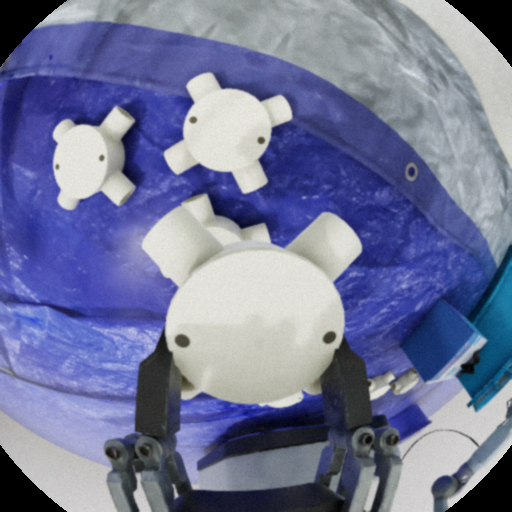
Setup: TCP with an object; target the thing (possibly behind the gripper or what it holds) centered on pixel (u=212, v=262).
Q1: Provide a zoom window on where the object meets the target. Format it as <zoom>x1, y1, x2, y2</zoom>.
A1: <zoom>110, 110, 390, 390</zoom>
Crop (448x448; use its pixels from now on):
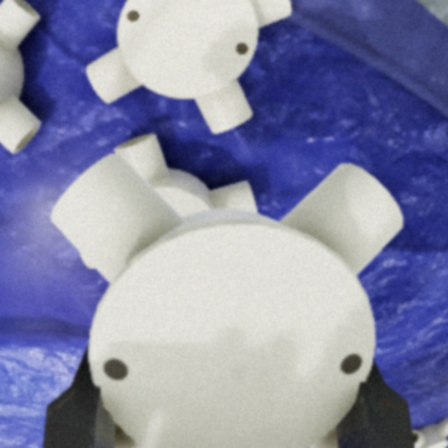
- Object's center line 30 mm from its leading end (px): x=235, y=358
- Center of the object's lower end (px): x=224, y=311
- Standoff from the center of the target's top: 85 mm
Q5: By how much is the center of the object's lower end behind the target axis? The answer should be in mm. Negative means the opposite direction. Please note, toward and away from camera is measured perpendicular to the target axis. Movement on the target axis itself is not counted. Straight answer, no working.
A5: -21
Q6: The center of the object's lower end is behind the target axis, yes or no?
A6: No
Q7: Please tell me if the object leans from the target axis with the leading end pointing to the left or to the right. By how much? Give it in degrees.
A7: Right, 1.7°
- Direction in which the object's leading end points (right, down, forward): [-0.10, -0.16, 0.98]
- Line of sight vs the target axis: 28.5°
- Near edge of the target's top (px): x=162, y=185
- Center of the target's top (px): x=163, y=243
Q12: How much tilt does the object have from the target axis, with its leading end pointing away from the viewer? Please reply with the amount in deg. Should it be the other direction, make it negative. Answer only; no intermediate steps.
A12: +17.6
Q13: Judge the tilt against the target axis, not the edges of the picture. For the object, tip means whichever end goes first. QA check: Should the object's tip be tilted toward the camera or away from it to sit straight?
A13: The tip should be tilted 17.6° toward the camera.
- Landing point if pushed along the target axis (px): x=208, y=207
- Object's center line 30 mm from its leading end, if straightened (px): x=236, y=386
